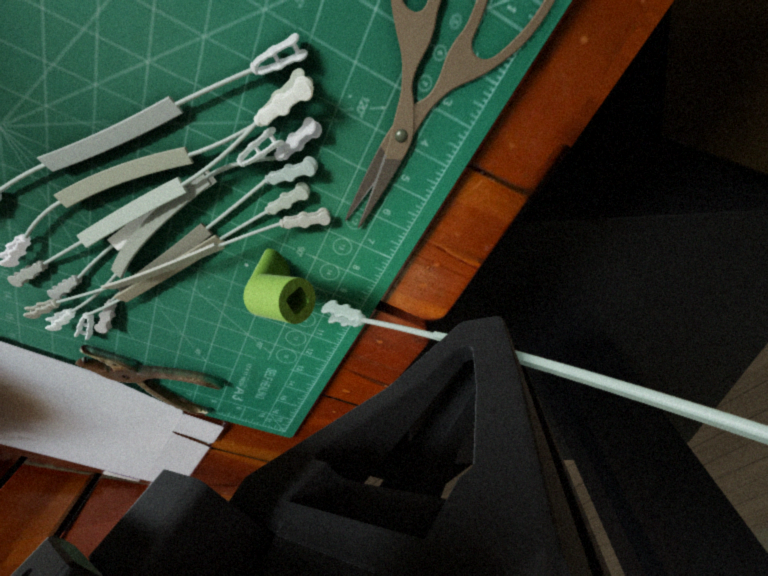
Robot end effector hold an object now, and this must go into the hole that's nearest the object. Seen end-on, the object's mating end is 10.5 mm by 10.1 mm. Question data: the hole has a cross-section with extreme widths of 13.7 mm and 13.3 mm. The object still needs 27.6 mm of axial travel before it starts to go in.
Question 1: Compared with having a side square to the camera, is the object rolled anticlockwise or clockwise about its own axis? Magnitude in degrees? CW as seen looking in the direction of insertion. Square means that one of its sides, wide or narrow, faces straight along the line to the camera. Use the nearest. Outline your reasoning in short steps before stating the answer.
Across its leading end, its midline runs from [323, 315] to [333, 306]
Square to the camera, that would run from [326, 317] to [331, 303]
So it's rolled about 34° clockwise
Answer: 34° clockwise
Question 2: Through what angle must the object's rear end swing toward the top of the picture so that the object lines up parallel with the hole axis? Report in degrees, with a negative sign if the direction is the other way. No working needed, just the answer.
+4
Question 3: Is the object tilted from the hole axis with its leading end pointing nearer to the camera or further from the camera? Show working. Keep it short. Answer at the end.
If it were straight, the object would be seen about 44° from end-on
It's seen about 34° from end-on
Its rear end leans 44 - 34 = 10° nearer to the camera, so its leading end points further from the camera
Answer: further
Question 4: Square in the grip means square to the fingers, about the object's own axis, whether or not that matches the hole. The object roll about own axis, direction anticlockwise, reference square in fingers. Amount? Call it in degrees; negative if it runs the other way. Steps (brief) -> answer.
Across its leading end, its midline runs from [323, 315] to [333, 306]
Square in the fingers, that would run from [323, 315] to [333, 305]
So it's rolled about 2° clockwise
Answer: -2
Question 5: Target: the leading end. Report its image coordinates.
[328, 310]
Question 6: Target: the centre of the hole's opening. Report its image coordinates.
[298, 300]
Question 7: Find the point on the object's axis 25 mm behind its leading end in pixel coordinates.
[354, 319]
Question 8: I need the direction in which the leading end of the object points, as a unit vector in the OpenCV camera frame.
[-0.65, -0.13, 0.75]
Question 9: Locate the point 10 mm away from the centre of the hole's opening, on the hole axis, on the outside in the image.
[308, 302]
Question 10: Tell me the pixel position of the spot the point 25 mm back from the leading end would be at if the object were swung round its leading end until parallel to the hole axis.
[362, 316]
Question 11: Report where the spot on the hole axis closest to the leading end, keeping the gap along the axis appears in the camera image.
[329, 306]
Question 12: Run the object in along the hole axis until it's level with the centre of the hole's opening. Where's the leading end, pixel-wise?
[297, 305]
